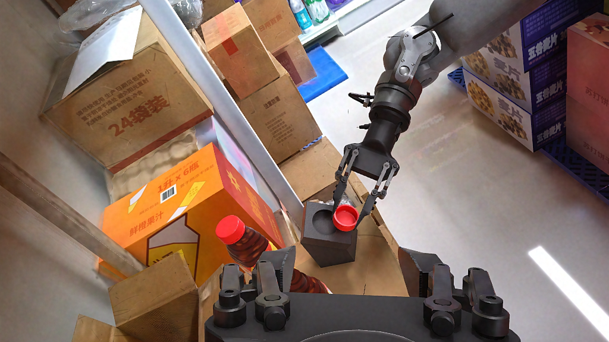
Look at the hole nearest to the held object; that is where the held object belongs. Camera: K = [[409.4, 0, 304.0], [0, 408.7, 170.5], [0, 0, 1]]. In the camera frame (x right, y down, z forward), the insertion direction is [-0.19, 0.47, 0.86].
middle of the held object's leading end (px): [344, 220]
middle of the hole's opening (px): [325, 222]
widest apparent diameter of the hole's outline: 28 px
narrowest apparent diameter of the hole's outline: 25 px
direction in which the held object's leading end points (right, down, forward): [-0.09, 0.60, 0.80]

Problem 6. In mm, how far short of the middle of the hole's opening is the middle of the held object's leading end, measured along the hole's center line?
Unclear at this size: probably 0 to 55 mm. A closer look would settle it.
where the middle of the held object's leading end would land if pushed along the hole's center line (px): [341, 225]
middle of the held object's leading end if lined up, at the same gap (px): [328, 217]

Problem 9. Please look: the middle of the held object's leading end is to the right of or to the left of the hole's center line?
right

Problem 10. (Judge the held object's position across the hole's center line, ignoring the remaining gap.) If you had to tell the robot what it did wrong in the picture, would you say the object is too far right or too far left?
I'd say it's too far right.

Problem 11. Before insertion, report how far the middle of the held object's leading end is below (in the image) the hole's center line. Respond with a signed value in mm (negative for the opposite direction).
3.4

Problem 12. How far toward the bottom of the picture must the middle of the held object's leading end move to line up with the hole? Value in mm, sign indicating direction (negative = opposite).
-3.4

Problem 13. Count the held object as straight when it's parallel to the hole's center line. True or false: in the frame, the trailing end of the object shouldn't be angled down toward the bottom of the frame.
False
